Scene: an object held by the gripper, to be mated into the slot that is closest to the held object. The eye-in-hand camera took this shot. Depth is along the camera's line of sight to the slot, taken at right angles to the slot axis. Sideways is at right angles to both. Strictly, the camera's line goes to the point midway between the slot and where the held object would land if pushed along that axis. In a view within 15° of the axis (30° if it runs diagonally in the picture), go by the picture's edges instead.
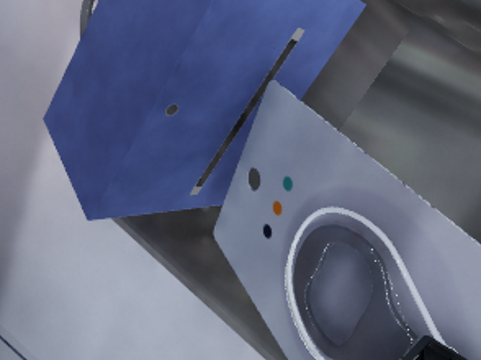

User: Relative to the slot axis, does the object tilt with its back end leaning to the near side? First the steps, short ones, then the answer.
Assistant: If it were straight, the object would be seen about 61° from end-on
It's seen about 48° from end-on
Its back end leans 61 - 48 = 13° to the near side, so its leading end points to the far side
Answer: Yes

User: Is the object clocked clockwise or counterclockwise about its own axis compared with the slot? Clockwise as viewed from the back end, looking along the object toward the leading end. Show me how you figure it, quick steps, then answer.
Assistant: Across its leading end, its midline runs from (213, 233) to (270, 78)
Matched to the slot, that would run from (200, 234) to (283, 81)
So it's rolled about 10° counterclockwise
Answer: Counterclockwise

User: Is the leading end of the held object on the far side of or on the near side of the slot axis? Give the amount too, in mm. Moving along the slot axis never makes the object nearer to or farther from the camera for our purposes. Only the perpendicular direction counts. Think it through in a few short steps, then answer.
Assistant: Leading end at (239, 161), slot at (243, 118)
Gap along the axis ≈ 13.2 mm
Pushed straight in, it lands at (221, 139)
Its miss has a component of 1.9 px to the far side
Scale that way ≈ 1.36 px/mm
Offset = 1.9 / 1.36 = 1.4 mm
Answer: 1.4 mm to the far side

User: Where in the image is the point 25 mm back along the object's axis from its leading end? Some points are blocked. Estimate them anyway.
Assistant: (274, 204)

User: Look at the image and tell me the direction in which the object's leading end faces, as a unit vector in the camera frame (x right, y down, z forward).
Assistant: [-0.50, -0.45, 0.74]

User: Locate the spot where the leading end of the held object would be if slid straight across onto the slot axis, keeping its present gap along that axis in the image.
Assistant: (262, 139)

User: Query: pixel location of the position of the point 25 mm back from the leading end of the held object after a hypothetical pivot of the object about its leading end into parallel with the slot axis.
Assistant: (279, 210)
